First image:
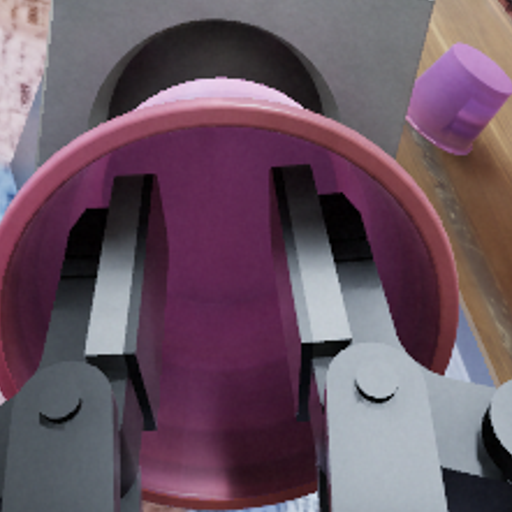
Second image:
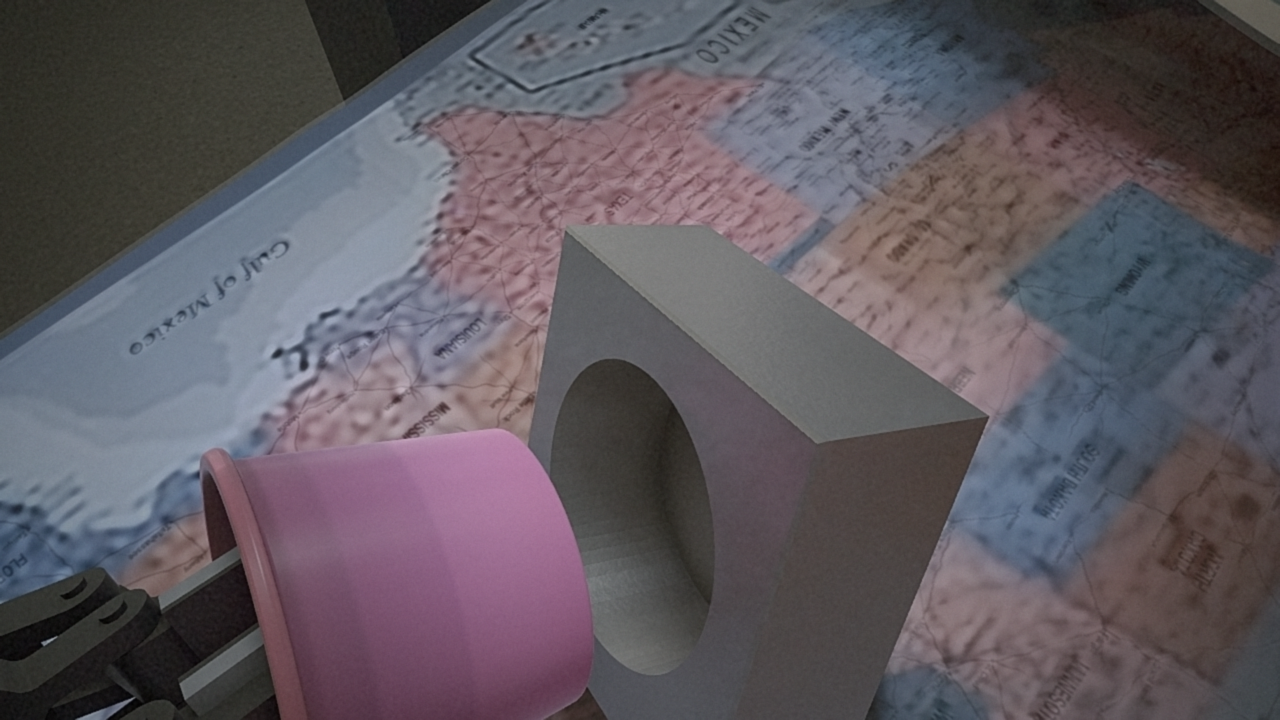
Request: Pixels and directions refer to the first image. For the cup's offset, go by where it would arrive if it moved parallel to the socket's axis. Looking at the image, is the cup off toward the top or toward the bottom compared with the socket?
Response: It's off toward the bottom of the image.
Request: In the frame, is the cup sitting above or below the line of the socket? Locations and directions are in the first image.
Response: Below
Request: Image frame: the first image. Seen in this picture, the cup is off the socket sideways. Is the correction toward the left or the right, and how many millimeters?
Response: Toward the left, 1 mm
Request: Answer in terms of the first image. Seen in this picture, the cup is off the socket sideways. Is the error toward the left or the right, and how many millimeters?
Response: Toward the right, 1 mm
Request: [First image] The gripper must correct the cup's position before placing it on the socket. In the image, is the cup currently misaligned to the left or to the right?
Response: To the right
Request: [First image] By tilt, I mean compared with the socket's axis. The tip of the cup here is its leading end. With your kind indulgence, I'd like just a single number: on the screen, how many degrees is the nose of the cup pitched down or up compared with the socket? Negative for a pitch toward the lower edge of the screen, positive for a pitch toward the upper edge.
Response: +7°
